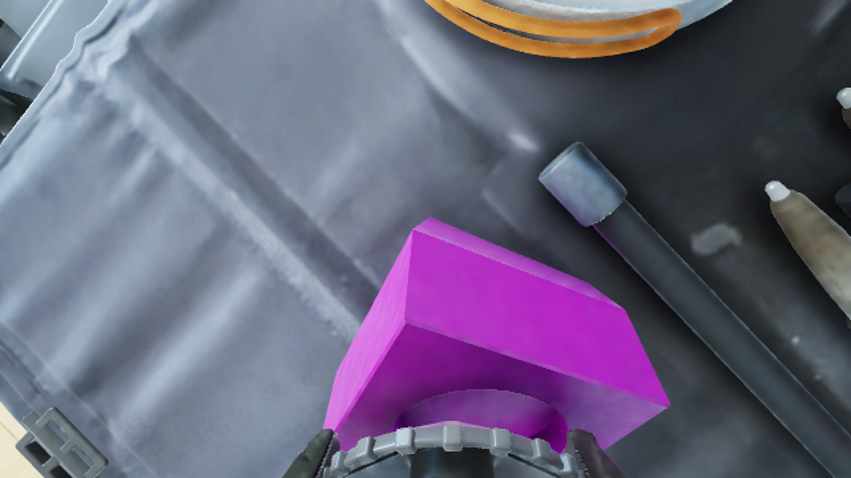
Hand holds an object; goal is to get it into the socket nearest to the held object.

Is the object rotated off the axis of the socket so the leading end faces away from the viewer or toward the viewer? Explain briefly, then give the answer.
If it were straight, the object would be seen about 62° from end-on
It's seen about 64° from end-on
Its tail end leans 64 - 62 = 2° away from the viewer, so its leading end points toward the viewer
Answer: Toward
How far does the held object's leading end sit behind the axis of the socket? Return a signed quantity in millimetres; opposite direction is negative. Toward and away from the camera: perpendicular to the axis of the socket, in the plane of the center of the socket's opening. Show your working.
Leading end at [451, 432], socket at [479, 440]
Gap along the axis ≈ 3.1 mm
Pushed straight in, it lands at [451, 419]
Its miss has a component of 20.5 px toward the viewer
Scale that way ≈ 2.15 px/mm
Offset = 20.5 / 2.15 = 9.5 mm
Answer: -9.5
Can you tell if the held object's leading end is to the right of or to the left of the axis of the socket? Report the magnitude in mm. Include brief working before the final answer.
Leading end at [451, 432], socket at [479, 440]
Gap along the axis ≈ 3.1 mm
Pushed straight in, it lands at [451, 419]
Its miss has a component of 27.0 px to the left
Scale that way ≈ 4.13 px/mm
Offset = 27.0 / 4.13 = 6.5 mm
Answer: Left, 6.5 mm
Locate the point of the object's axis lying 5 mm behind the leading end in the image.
[451, 455]
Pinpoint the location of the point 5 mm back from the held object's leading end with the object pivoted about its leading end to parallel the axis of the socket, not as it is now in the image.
[451, 454]
